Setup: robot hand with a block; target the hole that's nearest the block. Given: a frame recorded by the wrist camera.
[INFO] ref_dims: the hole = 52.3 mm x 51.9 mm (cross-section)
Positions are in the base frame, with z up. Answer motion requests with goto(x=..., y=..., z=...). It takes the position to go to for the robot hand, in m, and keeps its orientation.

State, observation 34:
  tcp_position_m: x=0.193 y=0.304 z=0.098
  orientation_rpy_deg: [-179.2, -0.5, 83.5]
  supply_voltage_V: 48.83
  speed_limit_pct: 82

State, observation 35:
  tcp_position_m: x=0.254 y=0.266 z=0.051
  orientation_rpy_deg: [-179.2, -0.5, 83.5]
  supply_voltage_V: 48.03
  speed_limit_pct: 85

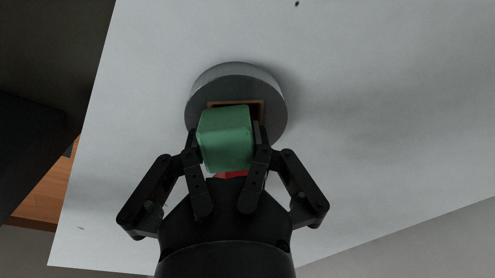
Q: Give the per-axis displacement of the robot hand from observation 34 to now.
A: x=0.061 y=-0.038 z=-0.047
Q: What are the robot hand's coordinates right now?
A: x=0.254 y=0.266 z=0.051
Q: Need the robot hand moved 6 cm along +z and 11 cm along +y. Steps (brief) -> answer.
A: Now at x=0.254 y=0.266 z=0.051
Move by x=0.000 y=0.110 z=0.060
x: 0.254 + 0.000 = 0.254
y: 0.266 + 0.110 = 0.376
z: 0.051 + 0.060 = 0.111
=> goto(x=0.254, y=0.376, z=0.111)
